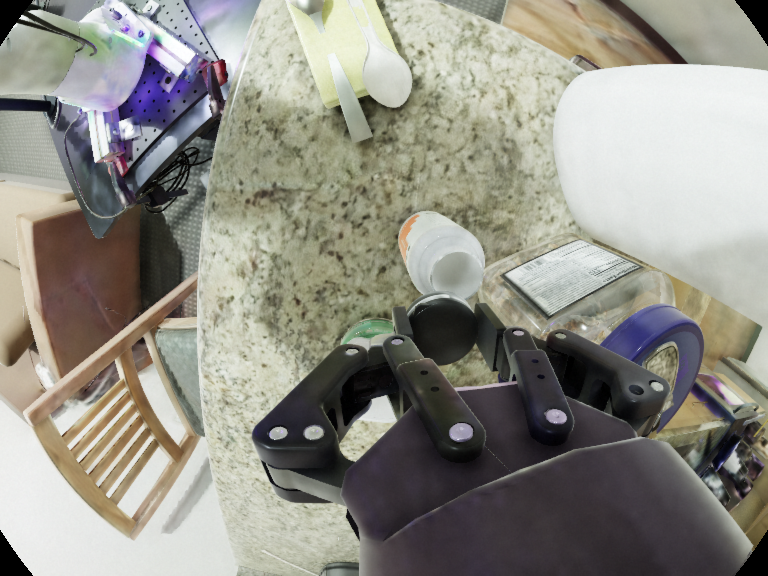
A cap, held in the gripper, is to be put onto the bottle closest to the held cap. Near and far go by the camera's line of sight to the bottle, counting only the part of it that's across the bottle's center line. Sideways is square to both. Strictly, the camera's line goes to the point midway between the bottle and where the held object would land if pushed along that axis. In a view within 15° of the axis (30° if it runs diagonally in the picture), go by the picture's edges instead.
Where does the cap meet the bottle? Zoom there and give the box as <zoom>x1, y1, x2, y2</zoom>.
<zoom>340, 180, 540, 380</zoom>
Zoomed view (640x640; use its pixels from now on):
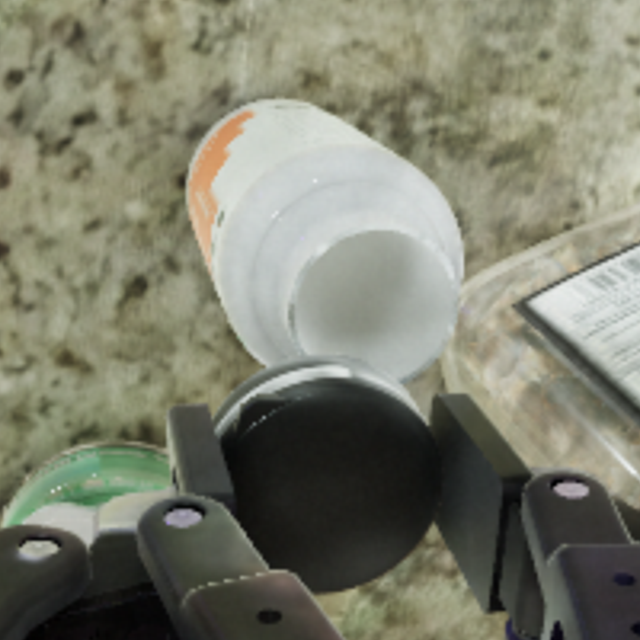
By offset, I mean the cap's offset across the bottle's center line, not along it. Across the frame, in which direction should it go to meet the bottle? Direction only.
right
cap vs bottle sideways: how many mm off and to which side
22.5 mm, left
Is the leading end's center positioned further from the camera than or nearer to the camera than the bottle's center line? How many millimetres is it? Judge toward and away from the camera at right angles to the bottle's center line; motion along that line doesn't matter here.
14.2 mm further
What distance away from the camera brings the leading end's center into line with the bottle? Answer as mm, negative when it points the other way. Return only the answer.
-14.2
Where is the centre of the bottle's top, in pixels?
(375, 310)
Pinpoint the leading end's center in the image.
(314, 458)
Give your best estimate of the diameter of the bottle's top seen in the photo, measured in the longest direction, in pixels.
178
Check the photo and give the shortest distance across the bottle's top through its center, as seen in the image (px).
161
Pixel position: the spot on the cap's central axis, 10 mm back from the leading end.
(323, 487)
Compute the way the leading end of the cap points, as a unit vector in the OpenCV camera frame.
[0.00, -0.37, 0.93]
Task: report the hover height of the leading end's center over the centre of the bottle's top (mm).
9.7
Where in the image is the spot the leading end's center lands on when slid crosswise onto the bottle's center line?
(390, 328)
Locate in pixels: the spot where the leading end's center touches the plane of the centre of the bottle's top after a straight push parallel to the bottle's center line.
(303, 434)
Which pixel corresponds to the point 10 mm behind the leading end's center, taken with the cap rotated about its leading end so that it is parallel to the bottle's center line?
(326, 486)
